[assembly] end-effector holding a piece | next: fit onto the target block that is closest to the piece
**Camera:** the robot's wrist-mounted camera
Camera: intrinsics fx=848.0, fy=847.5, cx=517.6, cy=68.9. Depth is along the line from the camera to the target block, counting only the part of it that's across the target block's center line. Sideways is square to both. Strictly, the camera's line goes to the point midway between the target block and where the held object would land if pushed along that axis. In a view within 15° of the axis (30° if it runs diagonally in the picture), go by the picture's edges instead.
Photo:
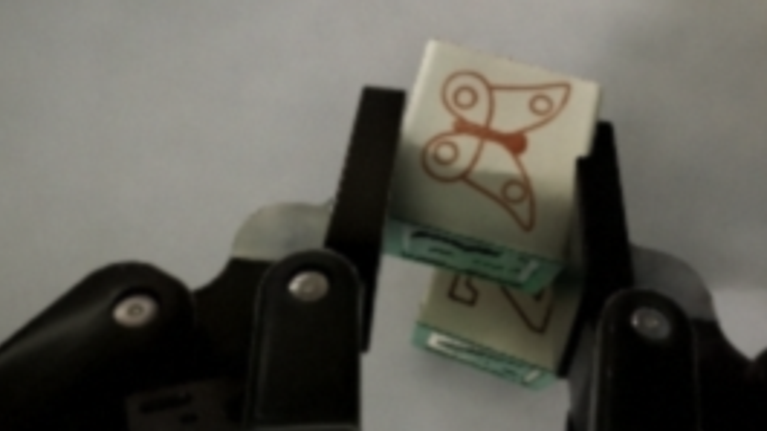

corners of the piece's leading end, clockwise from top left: (423, 101), (570, 141), (537, 296), (377, 254)
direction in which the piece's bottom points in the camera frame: [-0.15, 0.39, 0.91]
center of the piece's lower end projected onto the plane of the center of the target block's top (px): (475, 203)
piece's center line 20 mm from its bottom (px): (490, 164)

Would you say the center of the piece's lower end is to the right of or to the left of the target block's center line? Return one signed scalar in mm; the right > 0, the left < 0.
-13

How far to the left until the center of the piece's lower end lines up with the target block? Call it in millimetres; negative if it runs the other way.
-13
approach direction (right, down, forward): [-0.15, 0.43, 0.89]

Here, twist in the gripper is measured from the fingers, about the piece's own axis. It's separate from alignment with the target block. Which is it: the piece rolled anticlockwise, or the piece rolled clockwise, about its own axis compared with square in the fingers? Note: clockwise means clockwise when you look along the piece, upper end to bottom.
clockwise
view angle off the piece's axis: 16°
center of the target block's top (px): (516, 270)
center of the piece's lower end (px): (478, 195)

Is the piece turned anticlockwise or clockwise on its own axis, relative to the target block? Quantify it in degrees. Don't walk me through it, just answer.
5° anticlockwise

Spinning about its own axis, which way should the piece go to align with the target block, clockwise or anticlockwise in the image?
It should go clockwise.
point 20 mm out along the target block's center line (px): (534, 244)

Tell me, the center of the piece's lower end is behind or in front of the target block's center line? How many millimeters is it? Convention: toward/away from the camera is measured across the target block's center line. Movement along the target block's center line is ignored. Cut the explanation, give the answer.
8 mm behind

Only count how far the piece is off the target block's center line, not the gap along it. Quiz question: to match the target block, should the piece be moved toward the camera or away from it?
Toward it

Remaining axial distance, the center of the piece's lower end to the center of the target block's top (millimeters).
Unclear when looking along the axis: about 0 to 16 mm. A side view would settle it.
